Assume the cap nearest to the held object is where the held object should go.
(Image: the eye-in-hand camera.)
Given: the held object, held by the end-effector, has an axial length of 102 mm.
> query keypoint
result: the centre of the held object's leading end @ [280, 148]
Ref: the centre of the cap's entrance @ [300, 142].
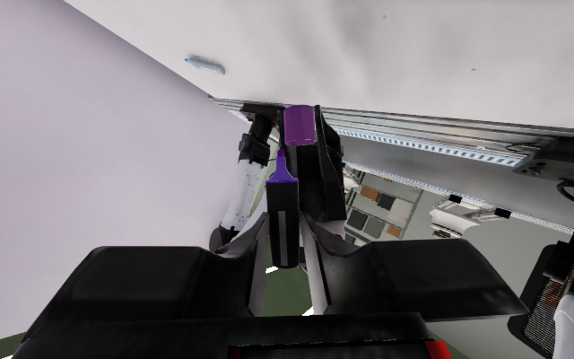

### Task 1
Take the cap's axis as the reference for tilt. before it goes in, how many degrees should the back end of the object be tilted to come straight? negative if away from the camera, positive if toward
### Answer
+10°
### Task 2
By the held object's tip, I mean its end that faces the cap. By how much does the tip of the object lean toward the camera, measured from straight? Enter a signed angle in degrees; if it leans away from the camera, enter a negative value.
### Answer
10°
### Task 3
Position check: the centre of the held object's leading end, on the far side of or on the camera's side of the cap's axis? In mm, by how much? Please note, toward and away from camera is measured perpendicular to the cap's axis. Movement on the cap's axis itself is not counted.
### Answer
Hard to tell from this view: somewhere between 17.0 mm to the camera's side and 5.0 mm to the camera's side. I'd look again from closer, or from another side.
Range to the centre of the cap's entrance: 15.3 cm
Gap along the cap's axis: 6.2 mm
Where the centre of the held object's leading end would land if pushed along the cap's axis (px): [280, 141]
